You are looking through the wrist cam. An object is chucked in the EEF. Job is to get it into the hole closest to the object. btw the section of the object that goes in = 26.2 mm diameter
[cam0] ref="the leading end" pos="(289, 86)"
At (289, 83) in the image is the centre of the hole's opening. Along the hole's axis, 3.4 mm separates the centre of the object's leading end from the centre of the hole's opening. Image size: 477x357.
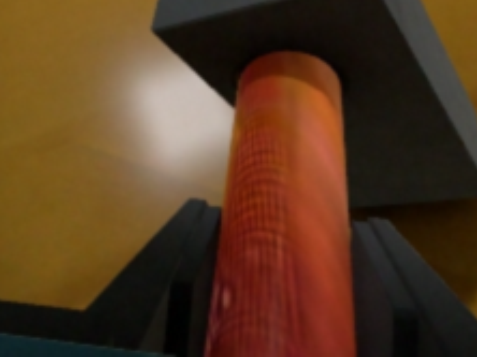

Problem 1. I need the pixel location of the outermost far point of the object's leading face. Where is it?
(288, 119)

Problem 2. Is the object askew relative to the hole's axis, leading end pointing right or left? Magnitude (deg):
1 degree left

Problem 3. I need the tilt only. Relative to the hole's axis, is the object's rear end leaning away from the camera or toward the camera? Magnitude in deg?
13 degrees toward

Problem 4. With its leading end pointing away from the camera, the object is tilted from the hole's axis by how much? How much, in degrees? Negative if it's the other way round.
13

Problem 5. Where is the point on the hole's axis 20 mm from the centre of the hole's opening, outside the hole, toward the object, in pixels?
(287, 157)

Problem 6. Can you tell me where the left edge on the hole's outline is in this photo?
(235, 79)

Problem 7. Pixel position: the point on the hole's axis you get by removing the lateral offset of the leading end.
(289, 94)

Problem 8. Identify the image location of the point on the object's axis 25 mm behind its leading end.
(287, 174)

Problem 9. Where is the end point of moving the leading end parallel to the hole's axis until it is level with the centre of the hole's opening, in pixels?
(289, 74)

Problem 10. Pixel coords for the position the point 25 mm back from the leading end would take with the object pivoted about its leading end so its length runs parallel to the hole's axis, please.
(285, 186)

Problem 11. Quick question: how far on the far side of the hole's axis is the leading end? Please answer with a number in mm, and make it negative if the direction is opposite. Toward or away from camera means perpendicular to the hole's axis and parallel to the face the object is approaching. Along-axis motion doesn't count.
-4

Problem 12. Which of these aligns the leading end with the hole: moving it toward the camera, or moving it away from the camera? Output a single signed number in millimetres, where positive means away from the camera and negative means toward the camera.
4

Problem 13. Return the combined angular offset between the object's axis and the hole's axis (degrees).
13
